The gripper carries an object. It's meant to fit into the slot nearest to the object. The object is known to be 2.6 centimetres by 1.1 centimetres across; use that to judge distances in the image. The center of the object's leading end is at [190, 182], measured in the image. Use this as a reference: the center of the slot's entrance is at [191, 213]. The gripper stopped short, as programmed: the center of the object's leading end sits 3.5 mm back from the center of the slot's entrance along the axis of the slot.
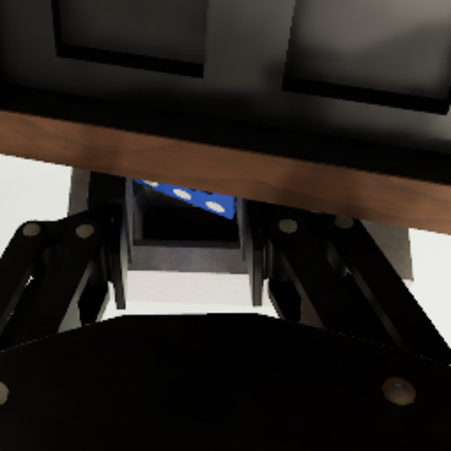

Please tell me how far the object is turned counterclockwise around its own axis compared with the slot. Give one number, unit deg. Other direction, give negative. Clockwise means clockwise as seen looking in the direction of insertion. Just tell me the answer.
-20
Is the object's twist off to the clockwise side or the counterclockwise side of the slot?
clockwise
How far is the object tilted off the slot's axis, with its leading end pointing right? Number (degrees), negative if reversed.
-4
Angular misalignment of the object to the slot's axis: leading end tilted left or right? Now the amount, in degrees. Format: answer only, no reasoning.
4° left
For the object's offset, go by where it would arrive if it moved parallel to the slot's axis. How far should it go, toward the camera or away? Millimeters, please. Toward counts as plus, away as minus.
+6.5 mm
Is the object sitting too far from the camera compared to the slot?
Yes
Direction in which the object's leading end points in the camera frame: [0.09, 0.50, 0.86]
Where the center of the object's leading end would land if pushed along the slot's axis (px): [191, 187]
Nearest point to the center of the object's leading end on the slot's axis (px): [190, 209]
